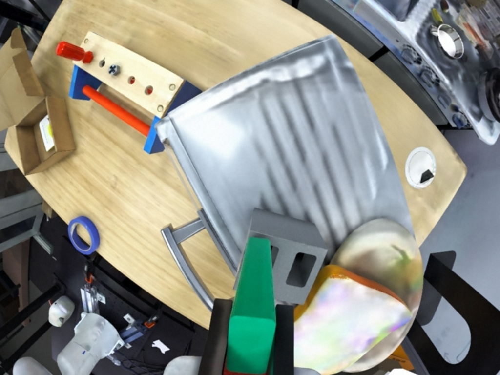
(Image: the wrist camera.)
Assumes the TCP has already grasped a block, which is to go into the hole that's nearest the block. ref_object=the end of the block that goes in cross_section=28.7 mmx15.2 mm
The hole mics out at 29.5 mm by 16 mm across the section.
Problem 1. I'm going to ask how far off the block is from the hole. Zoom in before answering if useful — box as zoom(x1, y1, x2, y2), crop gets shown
zoom(150, 135, 390, 375)
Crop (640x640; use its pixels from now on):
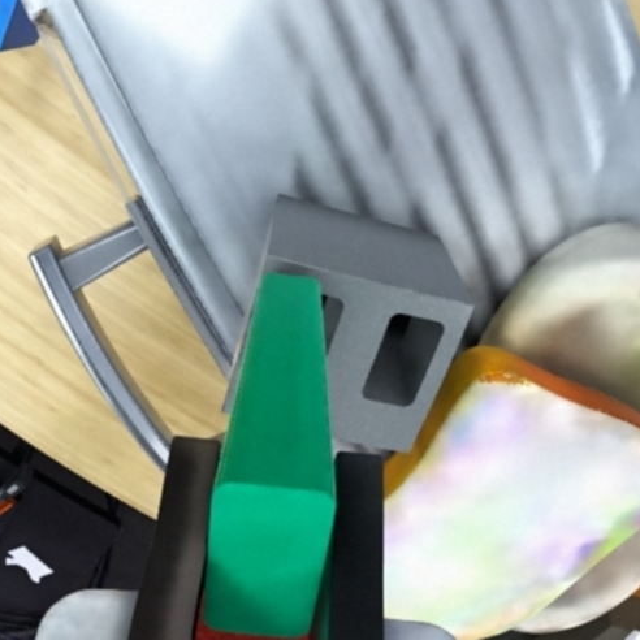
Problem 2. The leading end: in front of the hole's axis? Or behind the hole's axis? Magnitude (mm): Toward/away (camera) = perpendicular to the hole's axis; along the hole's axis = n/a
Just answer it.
In front, 8 mm
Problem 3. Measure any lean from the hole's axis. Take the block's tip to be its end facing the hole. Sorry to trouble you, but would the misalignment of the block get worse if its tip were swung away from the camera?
Yes
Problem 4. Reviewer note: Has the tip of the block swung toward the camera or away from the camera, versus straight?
The tip has swung 7° away from the camera.
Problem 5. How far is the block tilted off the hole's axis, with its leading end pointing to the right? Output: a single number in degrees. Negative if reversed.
-1
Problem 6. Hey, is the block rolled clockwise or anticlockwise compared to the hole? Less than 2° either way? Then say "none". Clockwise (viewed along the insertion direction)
Anticlockwise
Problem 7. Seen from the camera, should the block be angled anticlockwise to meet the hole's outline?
No
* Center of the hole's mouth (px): (302, 339)
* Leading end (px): (285, 327)
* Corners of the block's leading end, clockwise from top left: (261, 271), (321, 277), (308, 379), (251, 373)
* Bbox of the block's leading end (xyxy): [251, 271, 321, 379]
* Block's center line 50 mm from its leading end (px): (277, 424)
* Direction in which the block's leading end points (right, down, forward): [0.06, -0.08, 1.00]
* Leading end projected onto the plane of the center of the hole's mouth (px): (286, 313)
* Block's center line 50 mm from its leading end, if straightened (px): (273, 451)
